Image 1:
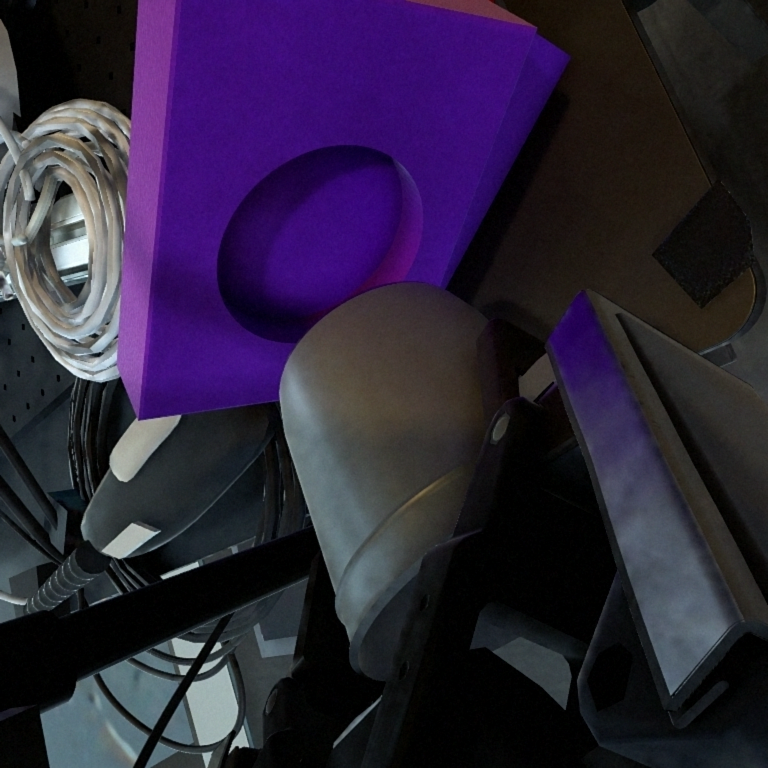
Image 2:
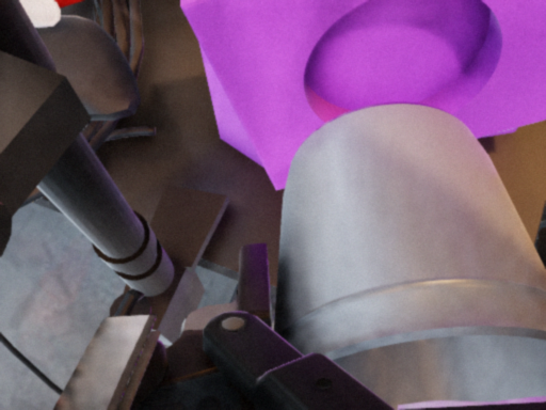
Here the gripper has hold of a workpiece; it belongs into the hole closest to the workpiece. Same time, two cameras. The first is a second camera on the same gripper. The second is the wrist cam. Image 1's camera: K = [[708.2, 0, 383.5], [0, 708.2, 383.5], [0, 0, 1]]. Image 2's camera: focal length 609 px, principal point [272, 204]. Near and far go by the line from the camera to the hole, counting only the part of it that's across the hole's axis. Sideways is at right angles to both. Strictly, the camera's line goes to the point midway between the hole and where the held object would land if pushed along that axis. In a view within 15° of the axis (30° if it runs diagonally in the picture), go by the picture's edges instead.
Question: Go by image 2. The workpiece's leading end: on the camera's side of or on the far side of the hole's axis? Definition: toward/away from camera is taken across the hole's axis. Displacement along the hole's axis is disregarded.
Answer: Far side
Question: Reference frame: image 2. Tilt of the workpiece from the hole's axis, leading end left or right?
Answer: Right
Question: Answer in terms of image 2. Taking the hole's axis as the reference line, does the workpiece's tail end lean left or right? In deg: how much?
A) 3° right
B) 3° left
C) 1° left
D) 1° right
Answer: B
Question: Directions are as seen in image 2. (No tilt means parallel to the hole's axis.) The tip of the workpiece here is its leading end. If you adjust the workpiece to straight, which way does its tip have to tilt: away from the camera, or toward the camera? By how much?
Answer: Toward the camera, 2 degrees
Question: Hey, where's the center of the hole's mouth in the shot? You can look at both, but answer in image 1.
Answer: [326, 253]
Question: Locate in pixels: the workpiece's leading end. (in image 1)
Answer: [374, 361]
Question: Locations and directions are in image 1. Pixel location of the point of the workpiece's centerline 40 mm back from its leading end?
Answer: [443, 471]
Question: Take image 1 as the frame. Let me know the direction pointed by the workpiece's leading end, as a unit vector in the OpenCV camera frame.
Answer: [-0.43, -0.68, 0.59]
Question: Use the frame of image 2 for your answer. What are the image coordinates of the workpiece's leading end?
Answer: [380, 165]
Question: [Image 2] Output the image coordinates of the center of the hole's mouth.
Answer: [401, 71]
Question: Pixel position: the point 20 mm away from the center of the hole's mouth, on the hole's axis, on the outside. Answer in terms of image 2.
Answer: [415, 115]
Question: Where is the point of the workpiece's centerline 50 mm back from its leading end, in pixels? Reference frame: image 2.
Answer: [409, 313]
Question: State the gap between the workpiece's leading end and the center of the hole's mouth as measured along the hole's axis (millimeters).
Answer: 33 mm
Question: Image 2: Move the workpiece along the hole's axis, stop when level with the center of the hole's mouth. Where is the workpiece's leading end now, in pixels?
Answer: [360, 89]
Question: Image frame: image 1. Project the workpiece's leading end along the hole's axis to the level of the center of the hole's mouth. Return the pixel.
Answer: [323, 294]
